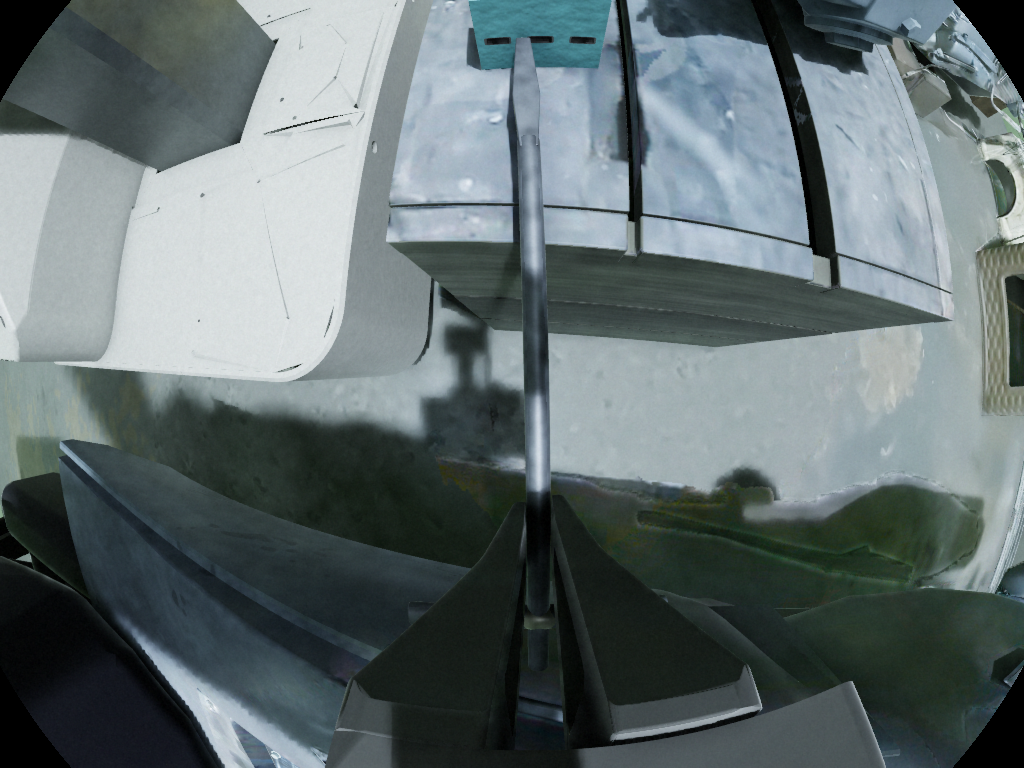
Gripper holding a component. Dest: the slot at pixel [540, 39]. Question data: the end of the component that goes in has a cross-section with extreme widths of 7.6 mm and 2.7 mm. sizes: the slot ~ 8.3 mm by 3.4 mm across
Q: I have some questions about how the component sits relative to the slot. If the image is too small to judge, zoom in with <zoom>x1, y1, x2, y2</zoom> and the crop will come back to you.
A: <zoom>470, 0, 570, 100</zoom>
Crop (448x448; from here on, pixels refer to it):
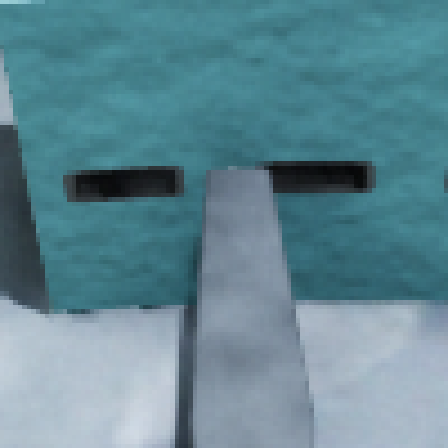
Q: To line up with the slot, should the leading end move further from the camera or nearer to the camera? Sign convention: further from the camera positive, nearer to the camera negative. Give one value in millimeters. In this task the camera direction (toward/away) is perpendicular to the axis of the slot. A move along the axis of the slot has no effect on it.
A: 1.8
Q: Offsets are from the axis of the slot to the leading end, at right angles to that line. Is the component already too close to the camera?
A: Yes
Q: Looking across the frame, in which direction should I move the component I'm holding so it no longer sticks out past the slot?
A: To the right.
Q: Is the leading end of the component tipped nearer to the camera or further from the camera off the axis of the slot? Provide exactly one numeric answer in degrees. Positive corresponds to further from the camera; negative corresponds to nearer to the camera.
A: 0
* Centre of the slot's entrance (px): [315, 177]
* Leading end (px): [237, 170]
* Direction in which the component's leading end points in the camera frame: [-0.02, -1.00, -0.03]
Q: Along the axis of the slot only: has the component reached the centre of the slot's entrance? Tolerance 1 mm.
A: Yes
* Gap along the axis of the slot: 0.7 mm
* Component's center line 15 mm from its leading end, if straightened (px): [243, 292]
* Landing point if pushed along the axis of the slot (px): [237, 165]
